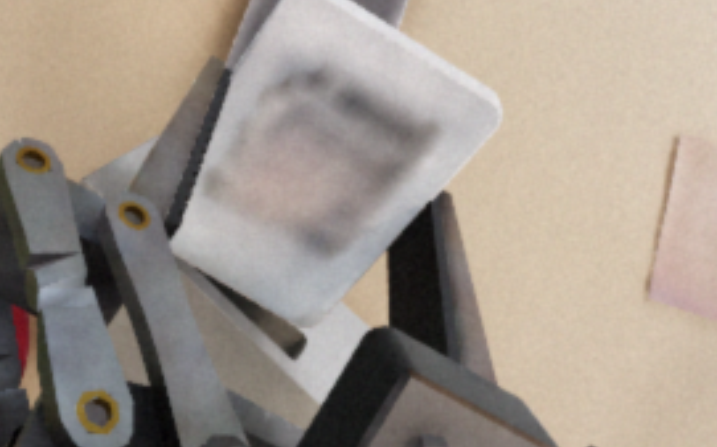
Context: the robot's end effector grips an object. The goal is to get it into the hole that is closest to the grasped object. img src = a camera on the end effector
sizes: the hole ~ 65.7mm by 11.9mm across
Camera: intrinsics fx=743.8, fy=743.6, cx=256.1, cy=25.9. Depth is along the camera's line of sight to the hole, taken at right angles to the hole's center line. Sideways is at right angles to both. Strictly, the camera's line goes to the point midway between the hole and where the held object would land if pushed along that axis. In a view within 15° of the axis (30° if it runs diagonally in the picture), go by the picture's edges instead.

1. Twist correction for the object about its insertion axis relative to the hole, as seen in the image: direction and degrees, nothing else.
clockwise 19°
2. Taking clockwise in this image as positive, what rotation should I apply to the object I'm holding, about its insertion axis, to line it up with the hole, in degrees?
+19°
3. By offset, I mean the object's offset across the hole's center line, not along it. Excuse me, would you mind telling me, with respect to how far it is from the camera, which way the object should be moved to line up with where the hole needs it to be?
Farther from the camera
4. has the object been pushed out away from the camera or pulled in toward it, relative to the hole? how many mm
pulled in toward the camera, 9.6 mm
